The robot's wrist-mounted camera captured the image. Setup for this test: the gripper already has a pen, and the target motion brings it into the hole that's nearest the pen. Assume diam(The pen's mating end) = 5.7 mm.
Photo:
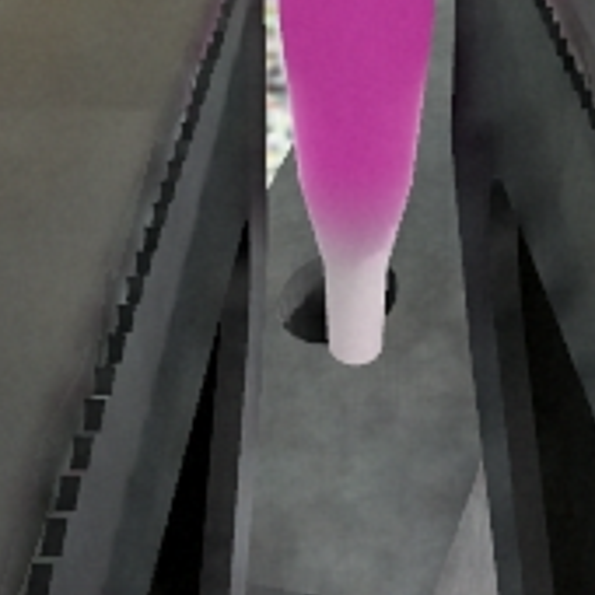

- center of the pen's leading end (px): (355, 344)
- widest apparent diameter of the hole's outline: 125 px
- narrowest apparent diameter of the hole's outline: 89 px
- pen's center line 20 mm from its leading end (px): (356, 47)
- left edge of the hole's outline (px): (277, 315)
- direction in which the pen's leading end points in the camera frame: [-0.02, 0.84, 0.54]
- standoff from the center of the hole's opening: 3.1 mm
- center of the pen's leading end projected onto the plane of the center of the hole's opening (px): (367, 383)
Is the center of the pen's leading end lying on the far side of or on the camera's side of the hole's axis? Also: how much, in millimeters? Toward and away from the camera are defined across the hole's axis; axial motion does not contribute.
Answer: camera's side, 6.8 mm
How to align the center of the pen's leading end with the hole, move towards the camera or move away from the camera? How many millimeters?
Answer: away, 6.8 mm
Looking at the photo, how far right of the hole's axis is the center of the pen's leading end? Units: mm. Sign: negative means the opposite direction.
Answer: 0.2
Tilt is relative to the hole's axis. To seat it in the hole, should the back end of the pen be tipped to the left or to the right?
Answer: left
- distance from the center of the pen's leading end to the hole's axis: 6.8 mm
